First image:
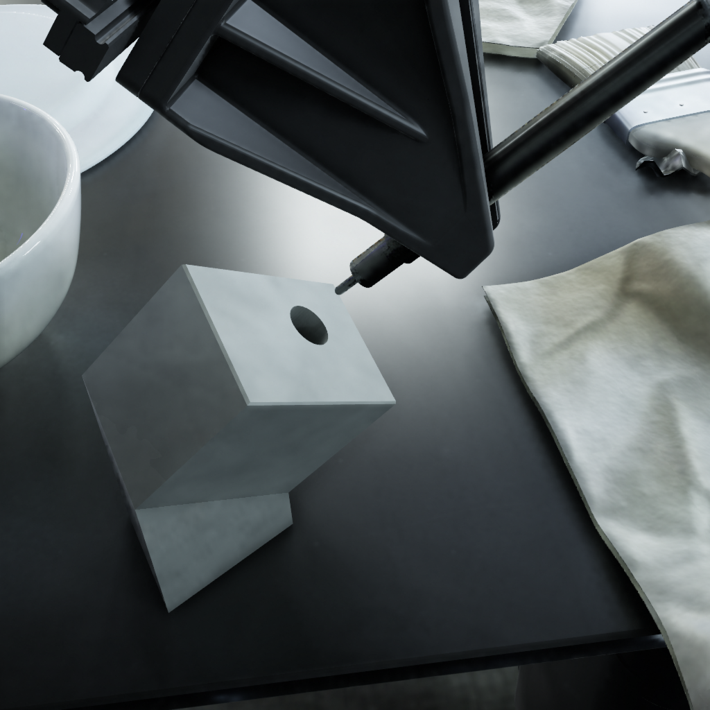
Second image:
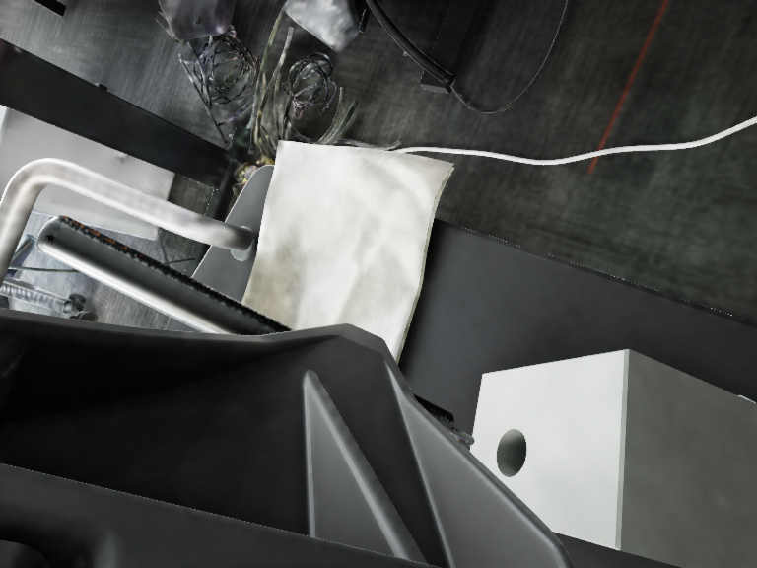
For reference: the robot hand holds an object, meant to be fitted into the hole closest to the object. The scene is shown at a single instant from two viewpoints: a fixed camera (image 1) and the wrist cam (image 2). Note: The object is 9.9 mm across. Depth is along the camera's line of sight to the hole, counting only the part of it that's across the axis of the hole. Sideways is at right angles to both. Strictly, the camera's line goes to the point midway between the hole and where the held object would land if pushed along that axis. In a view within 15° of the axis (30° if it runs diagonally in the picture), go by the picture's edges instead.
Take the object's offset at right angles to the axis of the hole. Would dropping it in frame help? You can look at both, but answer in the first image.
Yes
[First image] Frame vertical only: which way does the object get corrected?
Toward the bottom
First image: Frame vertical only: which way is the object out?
Toward the top
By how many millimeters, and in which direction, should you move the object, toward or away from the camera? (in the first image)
1 mm away from the camera
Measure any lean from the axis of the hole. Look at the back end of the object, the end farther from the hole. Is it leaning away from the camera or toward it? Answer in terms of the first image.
Toward it
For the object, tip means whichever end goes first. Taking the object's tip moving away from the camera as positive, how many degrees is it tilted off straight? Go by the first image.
5°
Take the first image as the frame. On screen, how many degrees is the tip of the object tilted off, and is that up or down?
6°, up
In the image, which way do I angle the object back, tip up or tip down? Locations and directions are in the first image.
Tip down
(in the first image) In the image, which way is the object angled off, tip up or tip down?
Tip up
